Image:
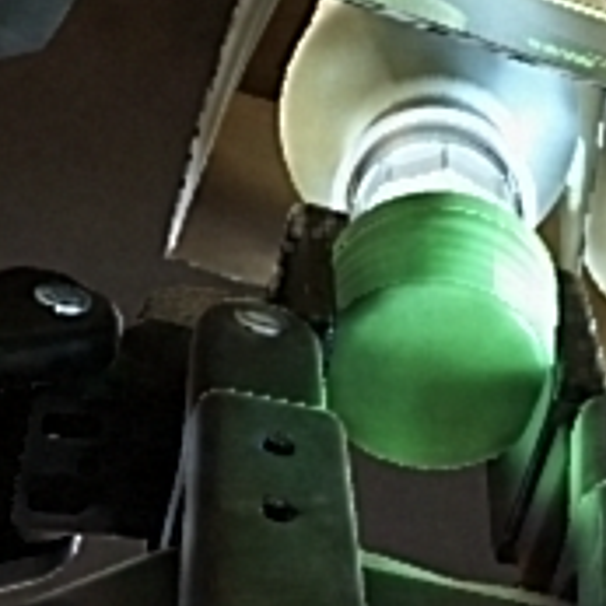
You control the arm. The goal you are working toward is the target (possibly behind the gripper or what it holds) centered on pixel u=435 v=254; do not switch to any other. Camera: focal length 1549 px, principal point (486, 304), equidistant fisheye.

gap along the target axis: 0.008 m
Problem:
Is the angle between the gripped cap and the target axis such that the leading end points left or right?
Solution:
right
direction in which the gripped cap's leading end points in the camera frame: [0.02, -0.57, 0.82]
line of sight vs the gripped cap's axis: 34°
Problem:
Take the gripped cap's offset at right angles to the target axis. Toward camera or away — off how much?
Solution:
1 mm away from the camera.
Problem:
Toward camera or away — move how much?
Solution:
1 mm toward the camera.
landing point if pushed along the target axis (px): (438, 266)
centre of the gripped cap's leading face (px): (439, 288)
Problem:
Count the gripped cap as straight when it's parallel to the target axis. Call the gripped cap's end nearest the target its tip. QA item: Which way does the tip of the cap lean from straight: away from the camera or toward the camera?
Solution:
The tip leans 15° toward the camera.
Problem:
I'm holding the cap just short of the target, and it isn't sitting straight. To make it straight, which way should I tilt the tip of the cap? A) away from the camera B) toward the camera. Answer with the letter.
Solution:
A
